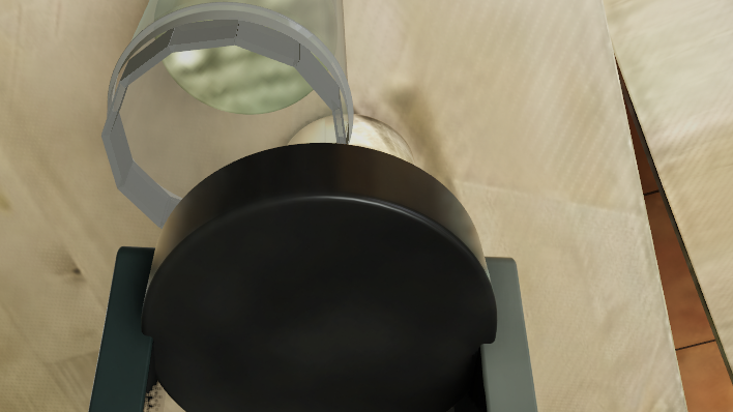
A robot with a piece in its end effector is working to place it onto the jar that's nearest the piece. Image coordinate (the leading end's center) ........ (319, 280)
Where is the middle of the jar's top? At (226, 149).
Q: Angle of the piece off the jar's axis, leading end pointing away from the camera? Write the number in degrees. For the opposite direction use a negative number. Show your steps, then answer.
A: If it were straight, the piece would be seen about 40° from end-on
It's seen about 41° from end-on
Its back end leans 41 - 40 = 1° farther from the camera, so its leading end points closer to the camera
So: -1

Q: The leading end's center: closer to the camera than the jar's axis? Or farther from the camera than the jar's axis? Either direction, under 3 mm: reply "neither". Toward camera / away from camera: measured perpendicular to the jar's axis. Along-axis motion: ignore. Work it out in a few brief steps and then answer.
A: Leading end at (319, 280), jar at (226, 149)
Gap along the axis ≈ 31.5 mm
Pushed straight on, it lands at (319, 169)
Its miss has a component of 10.9 px farther from the camera
Scale that way ≈ 4.63 px/mm
Offset = 10.9 / 4.63 = 2.4 mm
So: neither

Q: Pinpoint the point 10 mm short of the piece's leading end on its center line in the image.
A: (320, 327)

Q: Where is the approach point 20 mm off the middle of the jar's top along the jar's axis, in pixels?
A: (214, 214)

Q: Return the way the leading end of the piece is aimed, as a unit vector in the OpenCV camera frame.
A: [-0.03, -0.53, 0.85]

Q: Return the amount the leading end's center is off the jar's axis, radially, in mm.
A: 17.5 mm
